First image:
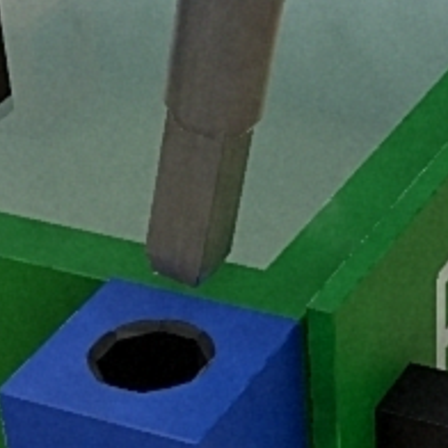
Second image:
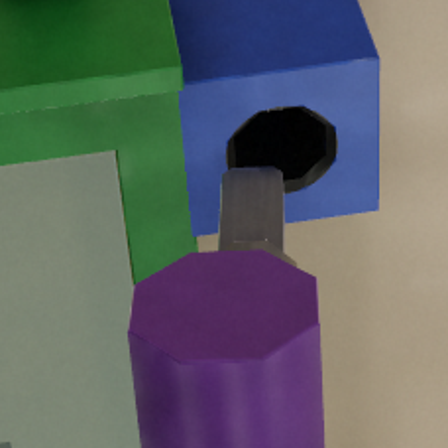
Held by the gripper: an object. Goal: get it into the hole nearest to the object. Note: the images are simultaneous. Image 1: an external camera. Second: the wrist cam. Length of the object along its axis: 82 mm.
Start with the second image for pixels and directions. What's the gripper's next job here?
Tilt the object's rear end 7 degrees right and 12 degrees to the far side, pivoting on its leading end. Shift the object 4.9 mm right and 3.4 mm to the far side. Then guide it straight in.
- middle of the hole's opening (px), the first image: (151, 354)
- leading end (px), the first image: (184, 272)
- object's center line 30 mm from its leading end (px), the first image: (223, 41)
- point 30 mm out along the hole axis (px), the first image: (127, 137)
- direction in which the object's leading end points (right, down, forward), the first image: [-0.16, 0.80, 0.58]
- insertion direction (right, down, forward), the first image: [0.06, 0.77, 0.63]
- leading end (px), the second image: (253, 186)
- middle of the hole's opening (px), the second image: (282, 151)
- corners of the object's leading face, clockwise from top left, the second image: (225, 164), (278, 162), (281, 207), (229, 209)
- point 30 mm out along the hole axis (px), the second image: (323, 303)
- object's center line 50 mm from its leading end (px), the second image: (250, 434)
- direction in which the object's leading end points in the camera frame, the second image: [0.00, -0.48, 0.88]
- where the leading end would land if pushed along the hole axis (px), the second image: (243, 142)
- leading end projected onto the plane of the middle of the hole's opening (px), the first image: (190, 336)
